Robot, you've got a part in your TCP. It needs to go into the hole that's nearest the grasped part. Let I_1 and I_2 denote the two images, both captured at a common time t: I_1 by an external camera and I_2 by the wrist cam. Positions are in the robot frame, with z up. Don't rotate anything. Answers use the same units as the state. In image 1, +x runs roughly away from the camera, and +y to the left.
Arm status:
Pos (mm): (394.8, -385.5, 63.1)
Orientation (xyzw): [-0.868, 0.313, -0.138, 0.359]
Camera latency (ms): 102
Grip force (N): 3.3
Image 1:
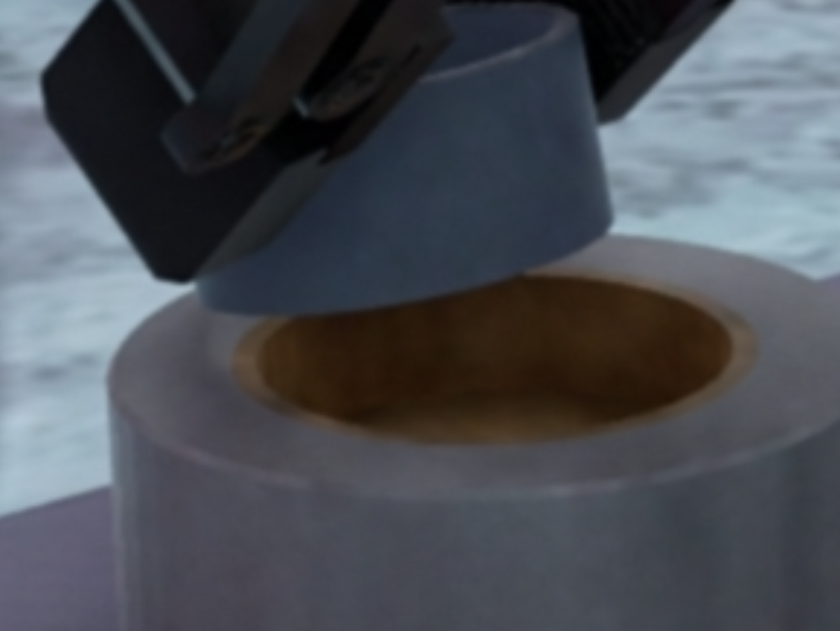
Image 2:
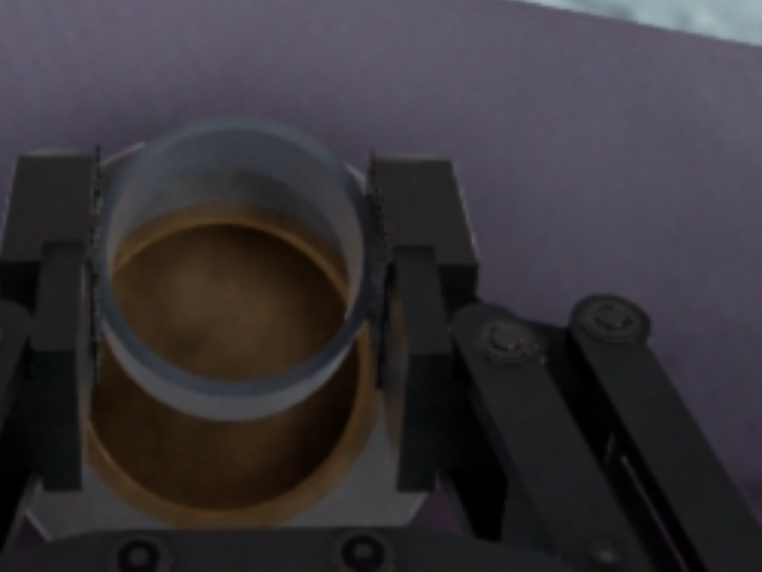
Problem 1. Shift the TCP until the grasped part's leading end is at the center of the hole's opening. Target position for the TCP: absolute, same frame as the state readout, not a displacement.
(388.9, -391.9, 58.0)
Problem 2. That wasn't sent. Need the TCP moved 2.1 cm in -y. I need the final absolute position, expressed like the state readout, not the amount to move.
(394.8, -406.5, 63.1)
